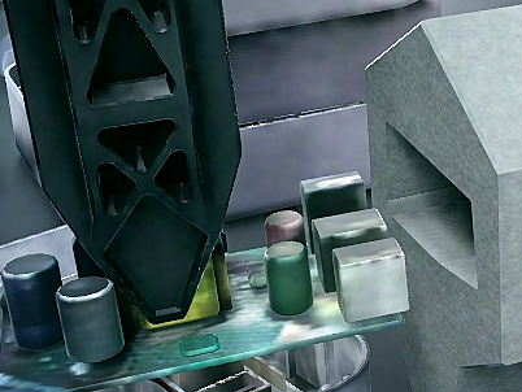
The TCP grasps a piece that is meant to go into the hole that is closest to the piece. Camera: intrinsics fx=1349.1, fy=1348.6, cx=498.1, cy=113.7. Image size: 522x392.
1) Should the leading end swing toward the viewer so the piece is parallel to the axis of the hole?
no
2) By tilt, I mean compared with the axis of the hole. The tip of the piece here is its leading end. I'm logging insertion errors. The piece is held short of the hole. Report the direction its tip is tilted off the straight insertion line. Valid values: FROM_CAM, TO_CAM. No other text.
TO_CAM
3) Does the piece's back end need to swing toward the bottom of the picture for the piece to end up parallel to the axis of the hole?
yes
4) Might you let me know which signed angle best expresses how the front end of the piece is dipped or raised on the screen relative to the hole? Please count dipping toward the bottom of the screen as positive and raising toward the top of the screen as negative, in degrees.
+2°
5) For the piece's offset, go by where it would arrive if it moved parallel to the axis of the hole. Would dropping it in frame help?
No
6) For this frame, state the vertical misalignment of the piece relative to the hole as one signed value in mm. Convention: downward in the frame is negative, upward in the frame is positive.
-5.1 mm
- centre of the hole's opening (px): (427, 205)
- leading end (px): (385, 245)
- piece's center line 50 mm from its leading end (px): (75, 305)
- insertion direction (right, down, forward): [0.90, -0.17, 0.41]
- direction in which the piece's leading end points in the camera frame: [0.95, -0.16, 0.25]
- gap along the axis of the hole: 0.94 cm
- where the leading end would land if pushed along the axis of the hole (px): (436, 234)
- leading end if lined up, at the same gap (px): (376, 216)
